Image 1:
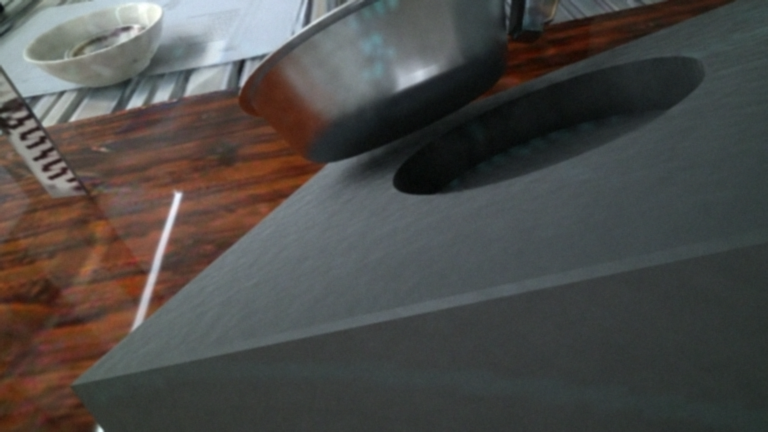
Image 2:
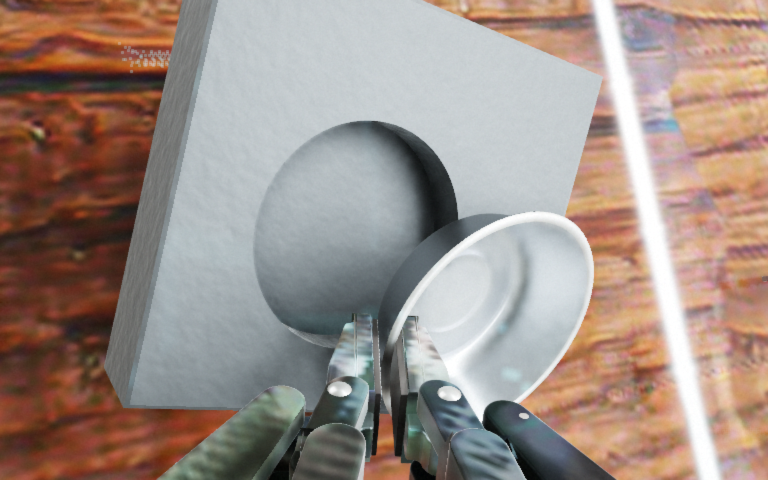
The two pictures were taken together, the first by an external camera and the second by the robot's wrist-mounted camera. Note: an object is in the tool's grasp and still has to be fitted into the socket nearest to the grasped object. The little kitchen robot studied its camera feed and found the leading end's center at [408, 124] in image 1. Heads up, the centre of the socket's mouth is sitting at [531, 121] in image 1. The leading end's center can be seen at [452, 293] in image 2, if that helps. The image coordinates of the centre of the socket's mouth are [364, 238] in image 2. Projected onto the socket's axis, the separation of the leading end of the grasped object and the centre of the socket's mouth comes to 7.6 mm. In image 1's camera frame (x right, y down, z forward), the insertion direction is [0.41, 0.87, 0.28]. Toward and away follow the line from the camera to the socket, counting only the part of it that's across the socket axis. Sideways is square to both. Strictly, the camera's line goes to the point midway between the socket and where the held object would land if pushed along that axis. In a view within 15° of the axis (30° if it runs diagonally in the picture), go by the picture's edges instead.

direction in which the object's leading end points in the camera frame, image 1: [0.41, 0.91, 0.02]
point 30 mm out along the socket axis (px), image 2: [420, 262]
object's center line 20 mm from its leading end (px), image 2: [492, 329]
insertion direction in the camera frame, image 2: [-0.51, -0.21, 0.84]
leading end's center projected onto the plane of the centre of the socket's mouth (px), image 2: [438, 287]
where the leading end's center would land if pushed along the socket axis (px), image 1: [420, 150]

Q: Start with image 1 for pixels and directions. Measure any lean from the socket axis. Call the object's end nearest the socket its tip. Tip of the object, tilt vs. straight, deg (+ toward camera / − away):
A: 15°

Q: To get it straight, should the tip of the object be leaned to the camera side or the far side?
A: Lean it 15° to the far side.

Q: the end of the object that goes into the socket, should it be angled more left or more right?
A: left

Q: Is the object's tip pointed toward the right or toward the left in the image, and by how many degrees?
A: Toward the right, 2°

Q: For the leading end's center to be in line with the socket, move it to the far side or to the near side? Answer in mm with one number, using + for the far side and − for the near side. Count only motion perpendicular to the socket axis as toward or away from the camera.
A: -18.8

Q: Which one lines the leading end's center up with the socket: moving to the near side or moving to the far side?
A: near side

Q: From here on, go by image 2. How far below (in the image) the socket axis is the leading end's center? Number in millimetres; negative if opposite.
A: 4.4
